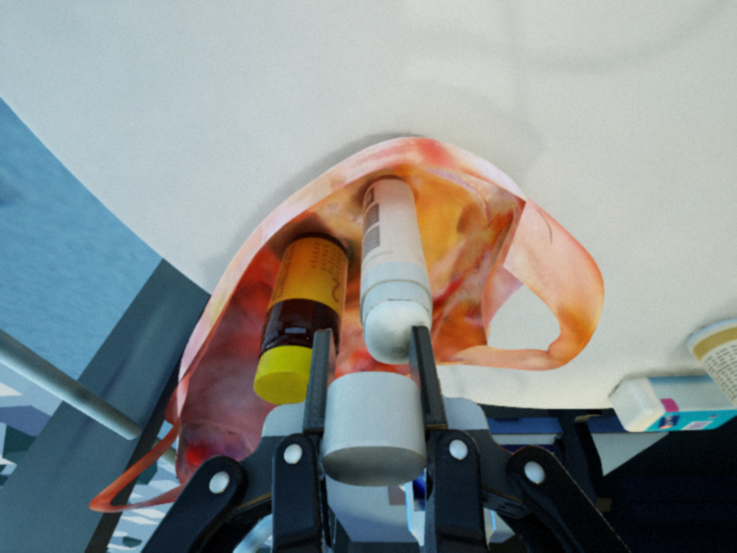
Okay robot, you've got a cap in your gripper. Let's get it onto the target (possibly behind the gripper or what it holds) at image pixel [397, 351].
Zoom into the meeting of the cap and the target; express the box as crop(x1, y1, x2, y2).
crop(290, 320, 480, 510)
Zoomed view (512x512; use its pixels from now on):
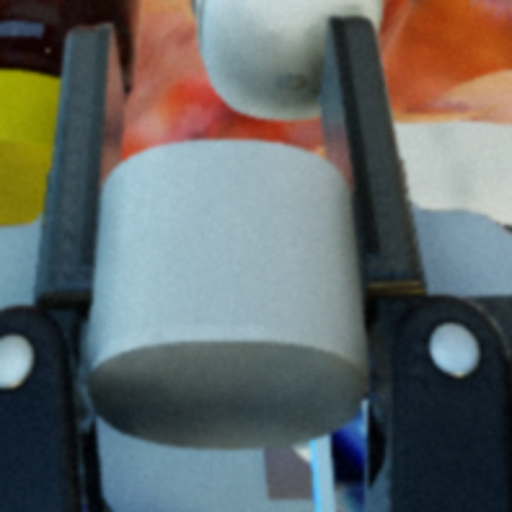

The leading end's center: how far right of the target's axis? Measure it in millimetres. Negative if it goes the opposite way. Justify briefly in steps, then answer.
Leading end at (225, 222), target at (291, 85)
Gap along the axis ≈ 22.1 mm
Pushed straight on, it lands at (225, 76)
Its miss has a component of 65.3 px left
Scale that way ≈ 6.78 px/mm
Offset = 65.3 / 6.78 = 9.6 mm
Answer: -9.6

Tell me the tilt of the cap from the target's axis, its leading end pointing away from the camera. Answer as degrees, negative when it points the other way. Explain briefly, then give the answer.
If it were straight, the cap would be seen about 65° from end-on
It's seen about 67° from end-on
Its back end leans 67 - 65 = 2° away from the camera, so its leading end points towards the camera
Answer: -2

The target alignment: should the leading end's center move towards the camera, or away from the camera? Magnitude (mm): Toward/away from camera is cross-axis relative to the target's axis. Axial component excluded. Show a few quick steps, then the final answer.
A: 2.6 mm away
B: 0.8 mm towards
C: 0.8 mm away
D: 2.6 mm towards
Leading end at (225, 222), target at (291, 85)
Gap along the axis ≈ 22.1 mm
Pushed straight on, it lands at (225, 76)
Its miss has a component of 10.0 px towards the camera
Scale that way ≈ 3.79 px/mm
Offset = 10.0 / 3.79 = 2.6 mm
Answer: A

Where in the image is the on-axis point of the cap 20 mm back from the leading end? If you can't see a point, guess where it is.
(226, 397)

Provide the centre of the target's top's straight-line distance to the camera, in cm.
13.4 cm

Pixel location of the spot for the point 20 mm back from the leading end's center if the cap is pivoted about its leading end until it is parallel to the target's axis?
(225, 396)
